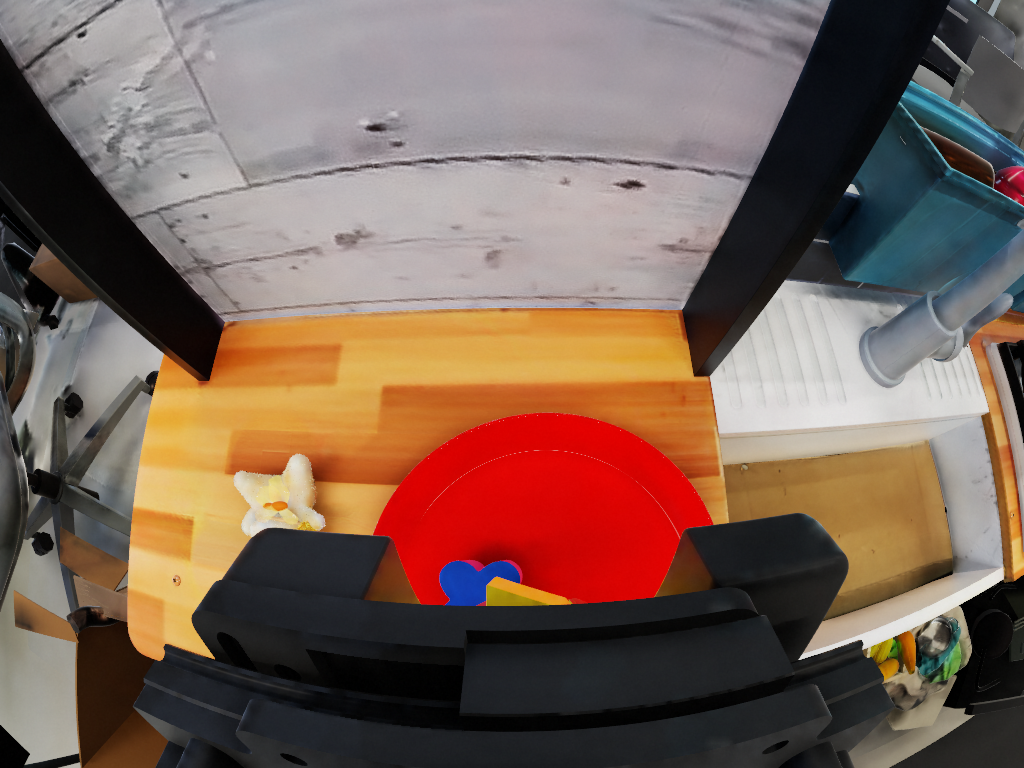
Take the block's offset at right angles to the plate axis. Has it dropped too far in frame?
Yes

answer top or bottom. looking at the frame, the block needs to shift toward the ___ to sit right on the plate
top

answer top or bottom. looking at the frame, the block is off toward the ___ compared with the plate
bottom

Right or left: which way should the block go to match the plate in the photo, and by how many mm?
Right, 9 mm

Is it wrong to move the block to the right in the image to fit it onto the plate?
No

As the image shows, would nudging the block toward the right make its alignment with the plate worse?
No
